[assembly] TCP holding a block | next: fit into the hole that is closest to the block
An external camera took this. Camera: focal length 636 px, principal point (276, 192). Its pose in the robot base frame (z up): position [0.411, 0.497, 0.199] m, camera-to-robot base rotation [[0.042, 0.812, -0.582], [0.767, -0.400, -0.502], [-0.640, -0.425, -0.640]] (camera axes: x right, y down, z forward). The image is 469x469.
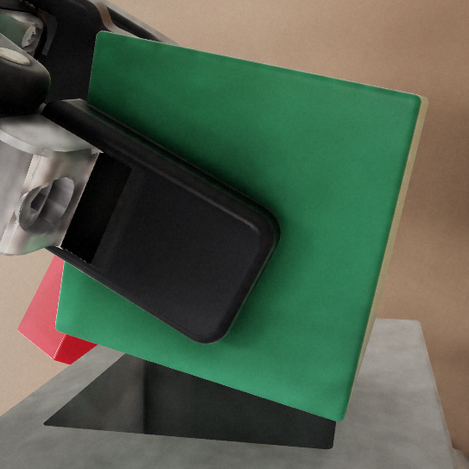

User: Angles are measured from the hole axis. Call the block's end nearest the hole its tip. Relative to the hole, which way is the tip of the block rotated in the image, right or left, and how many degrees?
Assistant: Left, 10.1 degrees

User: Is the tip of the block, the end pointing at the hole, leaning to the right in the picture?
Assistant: No

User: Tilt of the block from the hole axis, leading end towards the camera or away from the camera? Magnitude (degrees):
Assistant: 7.2° away

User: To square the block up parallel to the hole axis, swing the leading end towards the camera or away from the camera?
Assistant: Towards

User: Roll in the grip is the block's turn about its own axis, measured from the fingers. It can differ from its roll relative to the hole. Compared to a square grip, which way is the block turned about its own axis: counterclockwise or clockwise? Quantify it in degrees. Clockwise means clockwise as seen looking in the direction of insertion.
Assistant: 0.5° clockwise

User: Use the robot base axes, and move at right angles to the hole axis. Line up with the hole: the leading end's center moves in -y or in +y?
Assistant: -y

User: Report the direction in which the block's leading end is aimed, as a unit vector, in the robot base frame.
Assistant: [0.66, -0.63, -0.40]

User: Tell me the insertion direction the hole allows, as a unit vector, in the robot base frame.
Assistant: [0.76, -0.45, -0.47]

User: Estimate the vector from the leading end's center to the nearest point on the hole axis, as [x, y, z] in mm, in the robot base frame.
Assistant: [-6.6, -8.1, -2.9]

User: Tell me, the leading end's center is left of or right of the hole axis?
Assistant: Right

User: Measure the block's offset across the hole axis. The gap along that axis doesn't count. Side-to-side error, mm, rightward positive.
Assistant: 3.9 mm

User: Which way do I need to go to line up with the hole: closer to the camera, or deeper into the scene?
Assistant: Deeper into the scene.

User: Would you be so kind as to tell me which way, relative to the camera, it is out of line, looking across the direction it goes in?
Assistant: Toward the camera

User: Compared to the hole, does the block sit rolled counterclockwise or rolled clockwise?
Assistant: Clockwise

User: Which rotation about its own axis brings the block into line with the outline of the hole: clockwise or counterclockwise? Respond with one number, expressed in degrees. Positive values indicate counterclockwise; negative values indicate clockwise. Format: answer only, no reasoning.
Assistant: +5.5

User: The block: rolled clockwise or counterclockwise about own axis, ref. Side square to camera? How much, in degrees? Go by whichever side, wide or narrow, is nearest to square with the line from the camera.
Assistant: 13.7° clockwise

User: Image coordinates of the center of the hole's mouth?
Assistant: (217, 381)

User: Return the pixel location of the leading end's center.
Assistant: (238, 323)

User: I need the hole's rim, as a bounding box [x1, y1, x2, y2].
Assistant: [40, 337, 345, 449]

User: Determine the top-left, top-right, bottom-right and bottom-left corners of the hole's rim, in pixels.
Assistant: (40, 425), (144, 337), (345, 349), (332, 449)

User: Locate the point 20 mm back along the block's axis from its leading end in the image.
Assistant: (258, 222)

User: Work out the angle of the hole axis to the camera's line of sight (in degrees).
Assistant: 68.8

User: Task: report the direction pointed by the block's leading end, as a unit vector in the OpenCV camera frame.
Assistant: [-0.20, 0.96, 0.19]

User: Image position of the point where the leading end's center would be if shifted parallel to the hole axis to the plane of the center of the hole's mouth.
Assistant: (237, 401)

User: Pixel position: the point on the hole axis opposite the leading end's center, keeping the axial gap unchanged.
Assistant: (218, 309)

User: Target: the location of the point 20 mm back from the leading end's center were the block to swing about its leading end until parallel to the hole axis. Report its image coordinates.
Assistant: (238, 218)
